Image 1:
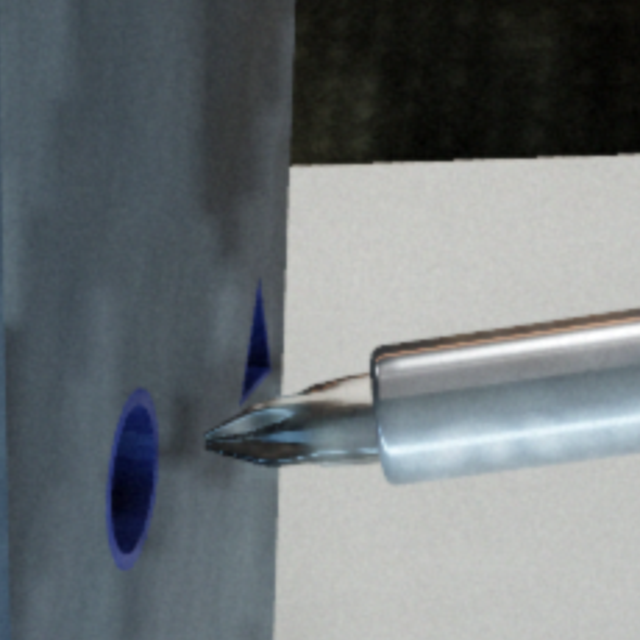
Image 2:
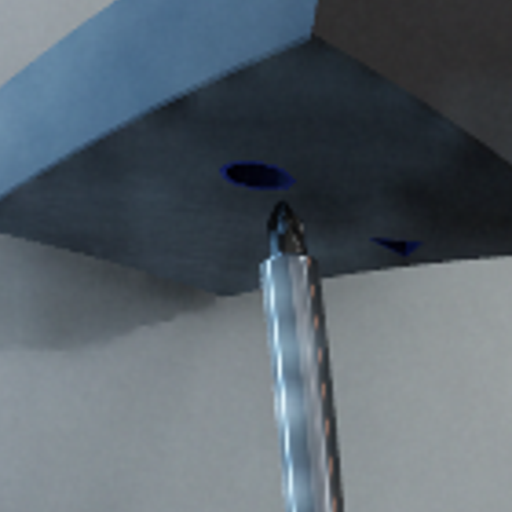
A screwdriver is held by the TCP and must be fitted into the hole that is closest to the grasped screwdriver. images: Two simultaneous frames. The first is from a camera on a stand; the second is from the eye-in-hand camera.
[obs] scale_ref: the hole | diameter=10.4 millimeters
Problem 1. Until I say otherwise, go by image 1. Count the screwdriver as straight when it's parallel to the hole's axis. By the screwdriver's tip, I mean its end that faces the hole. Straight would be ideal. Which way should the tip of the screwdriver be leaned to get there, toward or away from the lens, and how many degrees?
Away from the lens, 5°
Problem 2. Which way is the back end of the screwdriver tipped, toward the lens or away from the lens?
Away from the lens
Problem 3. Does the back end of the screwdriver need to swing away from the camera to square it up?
No
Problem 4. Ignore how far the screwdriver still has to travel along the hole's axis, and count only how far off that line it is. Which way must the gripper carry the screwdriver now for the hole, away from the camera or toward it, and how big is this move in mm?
Toward the camera, 3.9 mm.
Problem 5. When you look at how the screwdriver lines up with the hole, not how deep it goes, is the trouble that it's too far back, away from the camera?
Yes
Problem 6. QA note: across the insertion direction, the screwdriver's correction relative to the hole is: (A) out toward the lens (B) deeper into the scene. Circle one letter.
A
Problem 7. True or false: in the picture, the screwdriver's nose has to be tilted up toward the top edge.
True
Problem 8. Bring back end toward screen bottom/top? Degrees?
Toward screen bottom, 13°
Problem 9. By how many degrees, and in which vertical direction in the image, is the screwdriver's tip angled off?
13° down
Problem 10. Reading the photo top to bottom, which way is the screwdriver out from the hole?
Toward the top
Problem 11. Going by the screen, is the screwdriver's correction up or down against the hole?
The correction is down on the screen.
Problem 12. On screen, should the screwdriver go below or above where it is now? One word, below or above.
below
